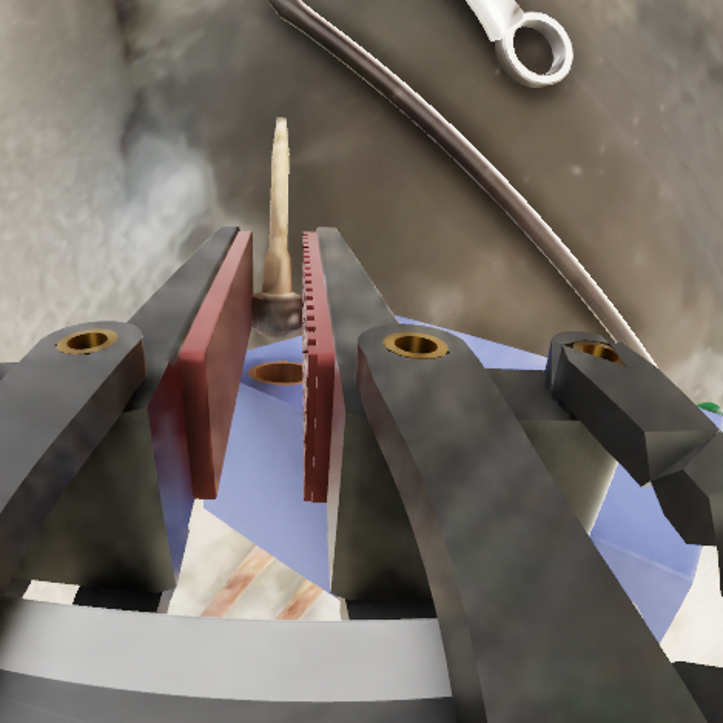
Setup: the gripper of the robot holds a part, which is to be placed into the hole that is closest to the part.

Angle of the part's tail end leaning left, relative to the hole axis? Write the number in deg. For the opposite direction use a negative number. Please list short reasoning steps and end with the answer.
Leading end at [276, 333]
30 mm back along its center line: [279, 204]
If it were straight, that would be at [278, 204]
The difference has a component of 1.3 px right
At about 4.55 px/mm, that's 1.3 / 4.55 = 0.3 mm
Its tail end leans asin(0.3 / 30) = 1° that way, so its leading end points left
Answer: -1

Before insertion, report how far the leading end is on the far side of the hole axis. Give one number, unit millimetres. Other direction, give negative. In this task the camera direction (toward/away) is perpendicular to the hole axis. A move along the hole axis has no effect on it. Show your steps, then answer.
Leading end at [276, 333], hole at [284, 372]
Gap along the axis ≈ 8.6 mm
Pushed straight in, it lands at [275, 368]
Its miss has a component of 4.1 px to the far side
Scale that way ≈ 1.47 px/mm
Offset = 4.1 / 1.47 = 2.8 mm
Answer: 2.8

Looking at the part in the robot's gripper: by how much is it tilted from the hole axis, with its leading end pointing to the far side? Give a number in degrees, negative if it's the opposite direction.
0

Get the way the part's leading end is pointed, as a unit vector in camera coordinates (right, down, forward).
[-0.03, 0.92, 0.40]

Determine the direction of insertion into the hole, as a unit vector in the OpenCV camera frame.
[-0.02, 0.91, 0.41]
